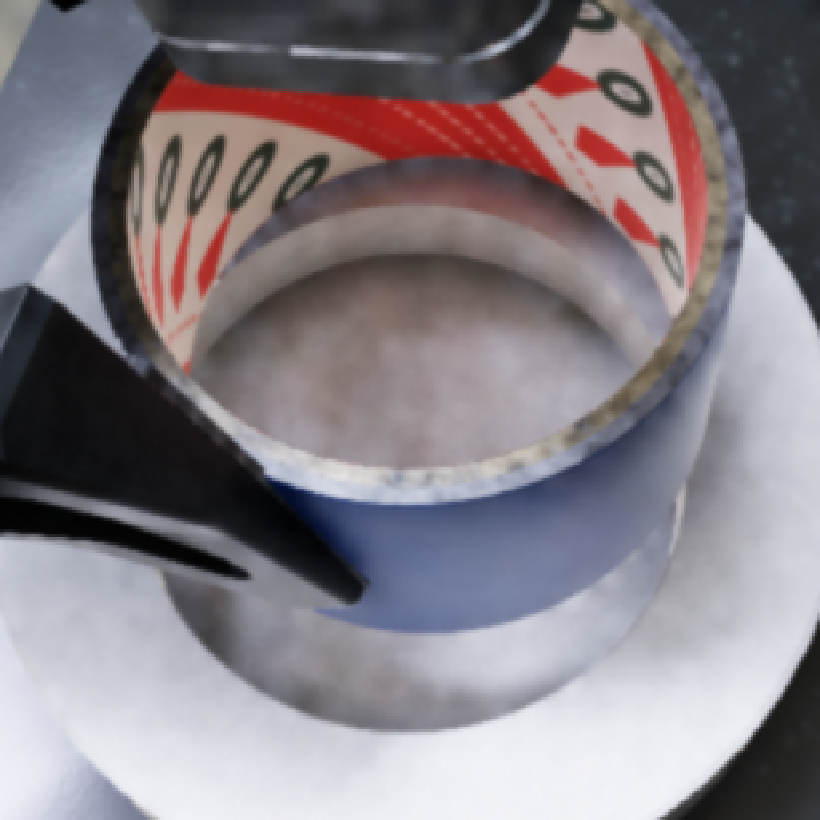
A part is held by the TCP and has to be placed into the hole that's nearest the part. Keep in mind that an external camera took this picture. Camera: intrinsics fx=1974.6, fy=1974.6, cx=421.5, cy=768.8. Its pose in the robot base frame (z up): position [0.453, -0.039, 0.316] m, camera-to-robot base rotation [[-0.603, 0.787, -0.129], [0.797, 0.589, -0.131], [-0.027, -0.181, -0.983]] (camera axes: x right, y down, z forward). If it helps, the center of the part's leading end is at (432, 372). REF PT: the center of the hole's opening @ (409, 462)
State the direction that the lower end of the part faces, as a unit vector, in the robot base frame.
[0.05, 0.07, -1.00]
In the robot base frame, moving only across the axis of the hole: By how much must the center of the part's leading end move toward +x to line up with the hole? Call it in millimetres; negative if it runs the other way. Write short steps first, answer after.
Move to the right ≈ -4.5 mm, along [-0.66, 0.75, 0.00]
Move further from the camera ≈ -11.8 mm, along [-0.75, -0.66, 0.00]
x: -4.5 × -0.66 + -11.8 × -0.75 = 11.8 mm
Final answer: 11.8
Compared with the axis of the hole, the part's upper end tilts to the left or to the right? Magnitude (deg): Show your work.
Lower end at (432, 372)
30 mm back along its center line: (422, 271)
If it were straight, that would be at (427, 288)
The difference has a component of 3.7 px to the left
At about 7.37 px/mm, that's 3.7 / 7.37 = 0.5 mm
Its upper end leans asin(0.5 / 30) = 1° that way, so its lower end points to the right
Final answer: left, 1 degree
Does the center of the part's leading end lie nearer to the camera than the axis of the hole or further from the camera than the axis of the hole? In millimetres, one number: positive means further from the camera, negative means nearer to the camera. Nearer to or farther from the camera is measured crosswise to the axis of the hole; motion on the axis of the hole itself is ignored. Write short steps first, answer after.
Lower end at (432, 372), hole at (409, 462)
Gap along the axis ≈ 5.7 mm
Pushed straight in, it lands at (433, 386)
Its miss has a component of 73.3 px further from the camera
Scale that way ≈ 6.22 px/mm
Offset = 73.3 / 6.22 = 11.8 mm
Final answer: 11.8
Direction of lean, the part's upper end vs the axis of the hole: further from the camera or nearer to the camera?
further
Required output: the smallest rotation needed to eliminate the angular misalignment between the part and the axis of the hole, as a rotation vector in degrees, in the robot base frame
[-4, 3, 0]
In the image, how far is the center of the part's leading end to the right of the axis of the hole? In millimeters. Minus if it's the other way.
4.5
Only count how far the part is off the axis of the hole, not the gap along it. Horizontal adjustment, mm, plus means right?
-4.5 mm
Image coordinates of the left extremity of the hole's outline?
(134, 483)
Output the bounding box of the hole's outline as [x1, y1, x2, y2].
[134, 206, 684, 731]
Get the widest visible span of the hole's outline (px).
553 px
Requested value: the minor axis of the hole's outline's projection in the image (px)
525 px
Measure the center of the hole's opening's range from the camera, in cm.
30.4 cm
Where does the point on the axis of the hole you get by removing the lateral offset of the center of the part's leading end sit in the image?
(408, 449)
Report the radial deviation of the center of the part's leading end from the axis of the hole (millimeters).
12.6 mm
